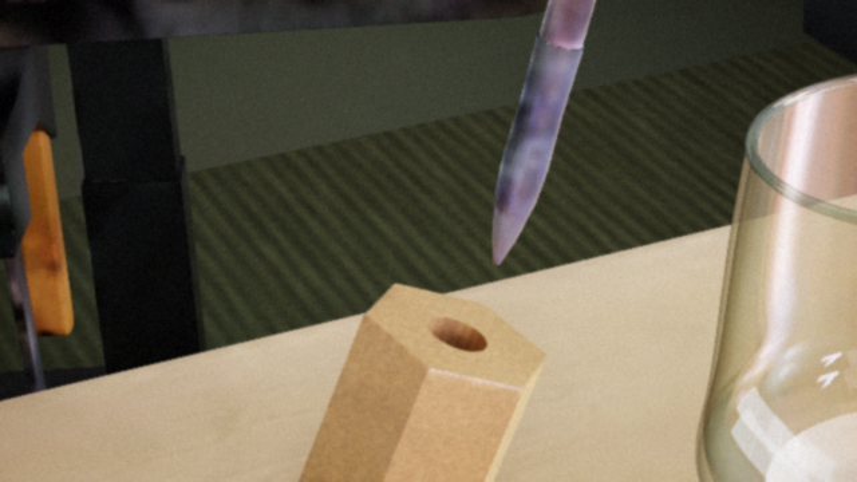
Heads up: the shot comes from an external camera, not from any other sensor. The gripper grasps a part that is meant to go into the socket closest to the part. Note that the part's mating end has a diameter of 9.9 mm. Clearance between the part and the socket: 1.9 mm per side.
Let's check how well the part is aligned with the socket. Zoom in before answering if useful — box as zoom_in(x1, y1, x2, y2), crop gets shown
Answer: zoom_in(320, 70, 700, 450)
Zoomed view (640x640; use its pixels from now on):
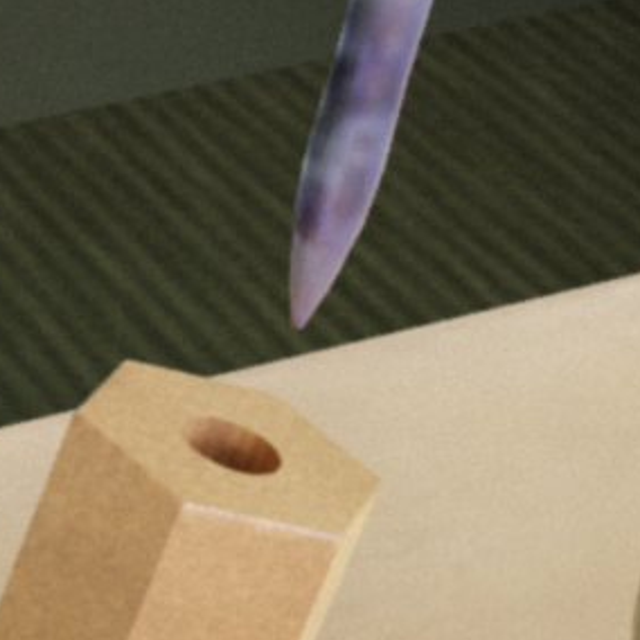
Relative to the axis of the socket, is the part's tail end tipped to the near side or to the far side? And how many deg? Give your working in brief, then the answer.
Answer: If it were straight, the part would be seen about 68° from end-on
It's seen about 68° from end-on
Its tail end leans 68 - 68 = 0°
Answer: 0°
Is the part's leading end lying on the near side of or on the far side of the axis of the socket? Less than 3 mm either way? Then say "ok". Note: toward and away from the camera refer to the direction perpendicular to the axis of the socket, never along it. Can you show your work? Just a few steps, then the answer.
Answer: Leading end at [296, 326], socket at [231, 445]
Gap along the axis ≈ 15.8 mm
Pushed straight in, it lands at [253, 432]
Its miss has a component of 20.1 px to the far side
Scale that way ≈ 3.22 px/mm
Offset = 20.1 / 3.22 = 6.2 mm
Answer: Far side
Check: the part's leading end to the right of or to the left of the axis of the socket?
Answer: Right
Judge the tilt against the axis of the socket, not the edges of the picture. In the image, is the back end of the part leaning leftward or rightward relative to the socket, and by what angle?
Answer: Leftward, 6°
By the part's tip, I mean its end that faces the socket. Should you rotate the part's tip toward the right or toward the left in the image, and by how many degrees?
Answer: Toward the left, 6°
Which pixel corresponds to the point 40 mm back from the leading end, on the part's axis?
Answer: [382, 31]
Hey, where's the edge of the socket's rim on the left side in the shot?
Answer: [180, 424]
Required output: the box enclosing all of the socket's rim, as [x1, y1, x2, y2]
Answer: [180, 416, 281, 475]
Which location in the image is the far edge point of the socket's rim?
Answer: [239, 425]
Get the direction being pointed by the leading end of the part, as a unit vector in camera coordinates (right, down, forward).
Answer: [-0.25, 0.90, 0.37]
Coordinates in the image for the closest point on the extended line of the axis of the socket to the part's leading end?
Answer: [275, 337]
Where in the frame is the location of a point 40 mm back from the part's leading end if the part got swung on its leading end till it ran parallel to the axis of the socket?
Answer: [413, 43]
